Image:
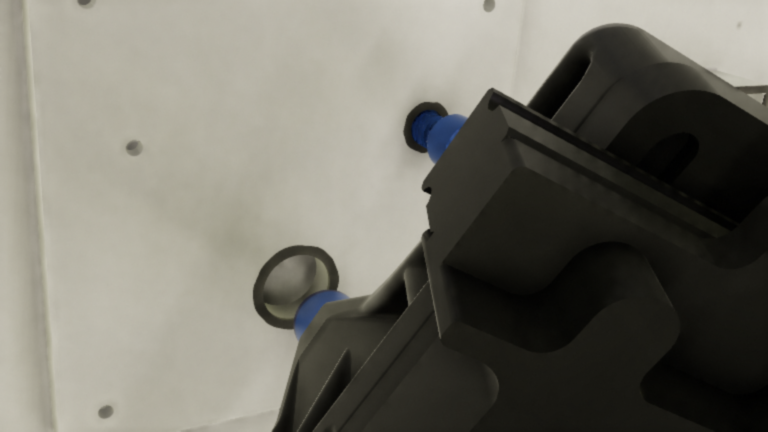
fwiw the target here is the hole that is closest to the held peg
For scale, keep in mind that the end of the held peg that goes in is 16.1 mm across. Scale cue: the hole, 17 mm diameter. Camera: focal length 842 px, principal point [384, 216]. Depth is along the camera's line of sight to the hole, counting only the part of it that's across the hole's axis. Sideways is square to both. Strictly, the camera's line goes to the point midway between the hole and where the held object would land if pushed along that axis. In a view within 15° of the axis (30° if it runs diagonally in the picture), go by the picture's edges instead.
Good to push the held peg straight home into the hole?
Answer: Not yet. Swing the held peg's tail end 17.5° to the far side, pivoting on its leading end. Move the held peg 9.1 mm to the near side. Then slide it straight in.

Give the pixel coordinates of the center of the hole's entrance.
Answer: [297, 288]

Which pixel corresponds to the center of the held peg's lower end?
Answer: [326, 322]

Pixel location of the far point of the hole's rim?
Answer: [316, 309]

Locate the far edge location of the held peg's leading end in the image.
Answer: [347, 345]

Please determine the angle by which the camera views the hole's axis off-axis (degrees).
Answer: 35.0°

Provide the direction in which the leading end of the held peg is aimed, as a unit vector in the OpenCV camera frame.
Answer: [-0.30, -0.14, 0.94]

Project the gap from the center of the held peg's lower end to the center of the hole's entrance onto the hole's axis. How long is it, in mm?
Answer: 5.7 mm

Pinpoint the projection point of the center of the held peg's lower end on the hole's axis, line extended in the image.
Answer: [306, 298]
